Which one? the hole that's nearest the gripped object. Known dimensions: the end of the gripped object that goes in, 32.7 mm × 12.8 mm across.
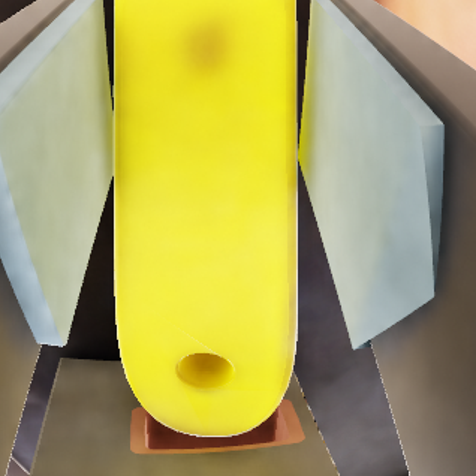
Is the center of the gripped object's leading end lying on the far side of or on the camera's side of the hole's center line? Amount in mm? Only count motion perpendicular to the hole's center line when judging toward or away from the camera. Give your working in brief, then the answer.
Leading end at (209, 419), hole at (215, 427)
Gap along the axis ≈ 4.4 mm
Pushed straight in, it lands at (208, 430)
Its miss has a component of 2.6 px towards the camera
Scale that way ≈ 2.84 px/mm
Offset = 2.6 / 2.84 = 0.9 mm
So: Camera's side, 0.9 mm
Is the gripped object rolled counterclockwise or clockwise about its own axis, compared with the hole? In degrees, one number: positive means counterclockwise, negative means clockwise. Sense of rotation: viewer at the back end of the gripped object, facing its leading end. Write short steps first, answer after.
Across its leading end, its midline runs from (180, 416) to (238, 420)
Matched to the hole, that would run from (180, 420) to (237, 416)
So it's rolled about 10° clockwise
So: -10
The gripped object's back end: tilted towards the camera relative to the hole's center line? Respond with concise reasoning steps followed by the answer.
If it were straight, the gripped object would be seen about 43° from end-on
It's seen about 36° from end-on
Its back end leans 43 - 36 = 7° towards the camera, so its leading end points away from the camera
So: Yes
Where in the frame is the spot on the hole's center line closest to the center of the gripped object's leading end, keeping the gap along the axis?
(216, 416)
